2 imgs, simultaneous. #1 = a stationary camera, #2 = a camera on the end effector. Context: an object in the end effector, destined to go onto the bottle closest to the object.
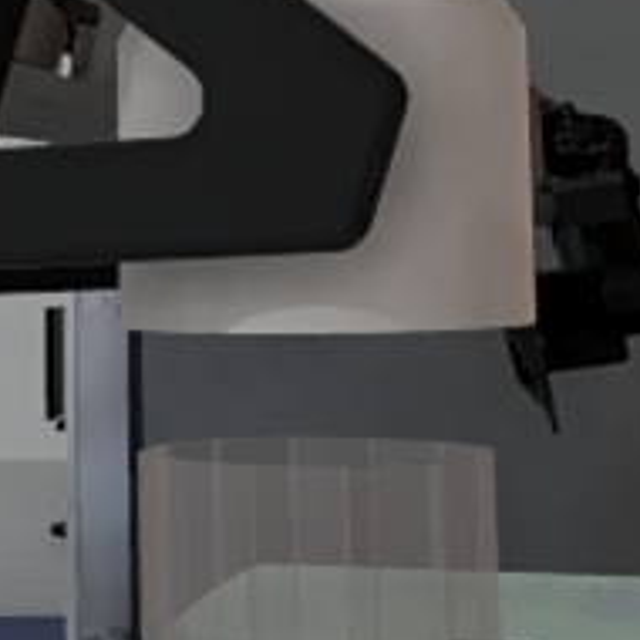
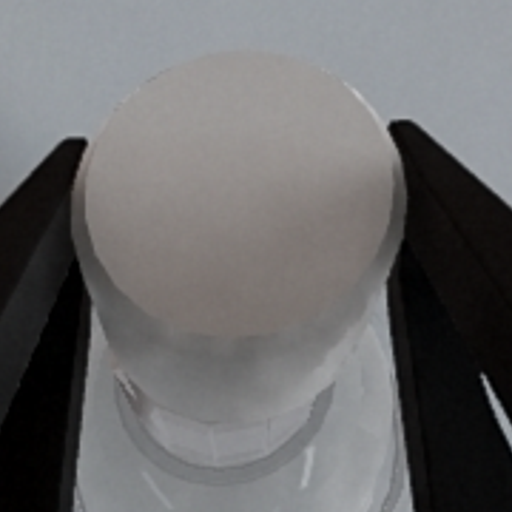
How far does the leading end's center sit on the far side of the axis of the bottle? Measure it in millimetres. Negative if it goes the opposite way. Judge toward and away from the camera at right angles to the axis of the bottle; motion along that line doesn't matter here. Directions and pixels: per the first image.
-3.2
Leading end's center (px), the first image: (322, 323)
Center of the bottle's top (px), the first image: (315, 450)
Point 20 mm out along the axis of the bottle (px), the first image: (309, 230)
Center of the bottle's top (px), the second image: (218, 324)
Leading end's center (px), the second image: (237, 284)
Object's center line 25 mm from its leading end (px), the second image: (238, 203)
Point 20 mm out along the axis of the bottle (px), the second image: (213, 274)
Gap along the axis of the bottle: 11.5 mm
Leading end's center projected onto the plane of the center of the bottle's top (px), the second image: (238, 311)
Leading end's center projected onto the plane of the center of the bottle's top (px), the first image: (326, 453)
